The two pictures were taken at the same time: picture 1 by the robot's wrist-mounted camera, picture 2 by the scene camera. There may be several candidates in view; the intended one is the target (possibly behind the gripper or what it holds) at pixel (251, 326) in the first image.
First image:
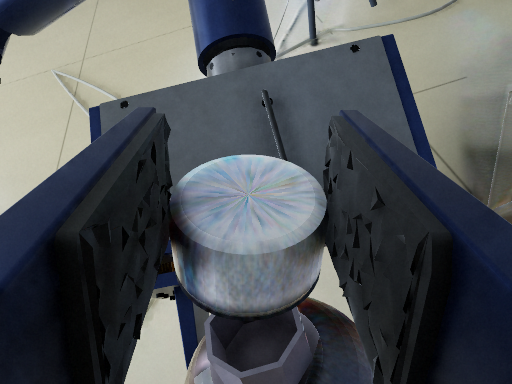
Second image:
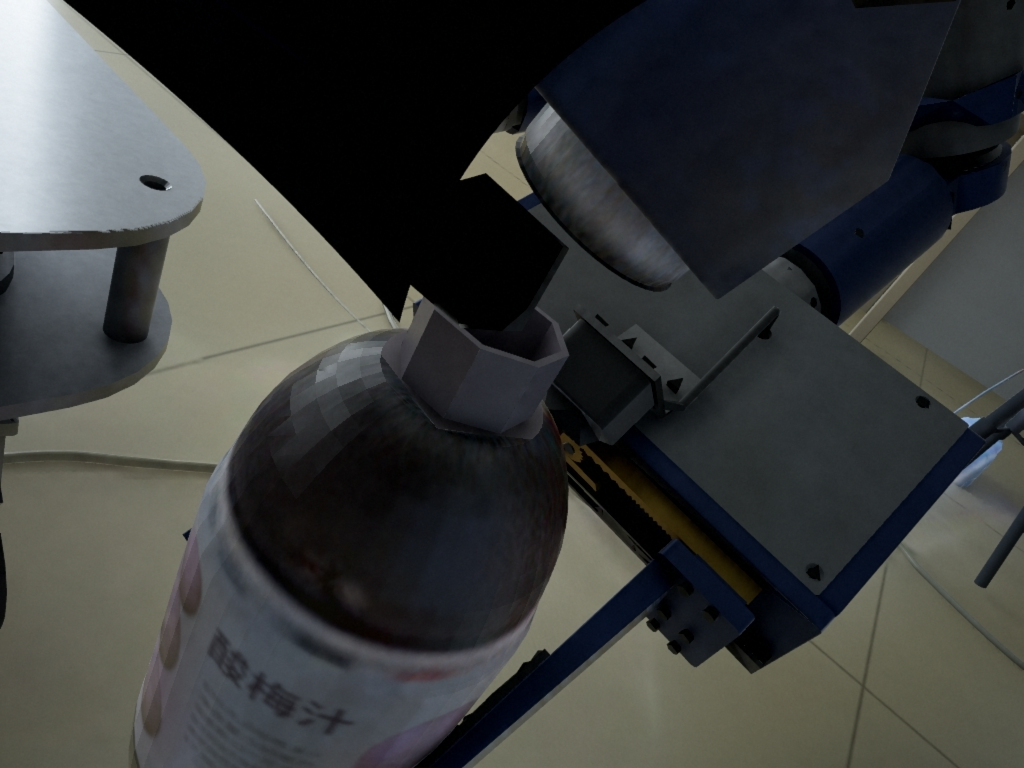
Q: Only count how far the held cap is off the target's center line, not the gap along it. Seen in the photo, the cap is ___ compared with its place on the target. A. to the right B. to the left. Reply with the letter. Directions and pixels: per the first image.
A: A
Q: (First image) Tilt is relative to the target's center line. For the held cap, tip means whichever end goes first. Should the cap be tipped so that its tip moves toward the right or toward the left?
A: Its tip should move toward the right.
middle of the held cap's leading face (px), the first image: (248, 259)
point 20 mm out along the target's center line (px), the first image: (230, 280)
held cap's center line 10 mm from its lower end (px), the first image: (247, 226)
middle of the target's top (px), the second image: (501, 316)
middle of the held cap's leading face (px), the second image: (597, 210)
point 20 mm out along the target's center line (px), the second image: (556, 214)
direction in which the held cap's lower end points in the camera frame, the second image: [-0.62, 0.58, 0.54]
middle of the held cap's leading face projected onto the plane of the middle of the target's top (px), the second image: (527, 333)
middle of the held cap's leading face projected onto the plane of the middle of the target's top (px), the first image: (270, 316)
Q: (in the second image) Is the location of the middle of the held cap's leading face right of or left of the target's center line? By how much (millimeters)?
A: 5 mm right
